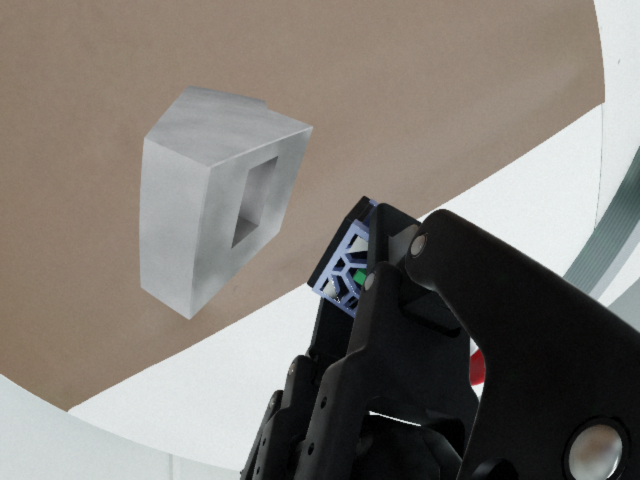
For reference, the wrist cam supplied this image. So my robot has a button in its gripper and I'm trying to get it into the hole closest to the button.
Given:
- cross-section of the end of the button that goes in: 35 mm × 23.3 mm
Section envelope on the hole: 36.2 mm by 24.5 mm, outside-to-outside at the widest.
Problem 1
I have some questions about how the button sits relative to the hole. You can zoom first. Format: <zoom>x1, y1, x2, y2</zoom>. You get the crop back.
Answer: <zoom>200, 120, 420, 340</zoom>
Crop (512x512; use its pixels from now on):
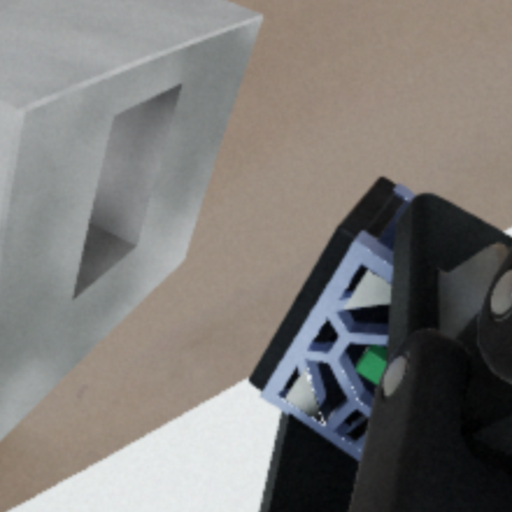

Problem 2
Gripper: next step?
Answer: Tilt the button's tail end 7° toward the top of the picture, pivoting on its leading end. Twist it 4° clockwise, as seen from its tail end. Shift the button 4.0 mm away from the viewer. Then slide it straight in.

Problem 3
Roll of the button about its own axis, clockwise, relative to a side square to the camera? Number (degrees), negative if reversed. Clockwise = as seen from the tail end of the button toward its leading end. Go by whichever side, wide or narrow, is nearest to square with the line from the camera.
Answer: -35

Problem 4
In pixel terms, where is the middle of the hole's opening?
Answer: [126, 189]

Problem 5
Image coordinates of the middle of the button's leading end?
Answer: [313, 279]

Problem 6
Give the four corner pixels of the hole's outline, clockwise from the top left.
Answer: [113, 116], [183, 82], [137, 246], [72, 300]

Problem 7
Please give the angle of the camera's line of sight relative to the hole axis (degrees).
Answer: 70°

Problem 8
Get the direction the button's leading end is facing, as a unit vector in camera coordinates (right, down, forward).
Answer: [-0.83, -0.55, 0.11]

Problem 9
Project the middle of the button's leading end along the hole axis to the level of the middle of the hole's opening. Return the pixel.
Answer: [119, 185]
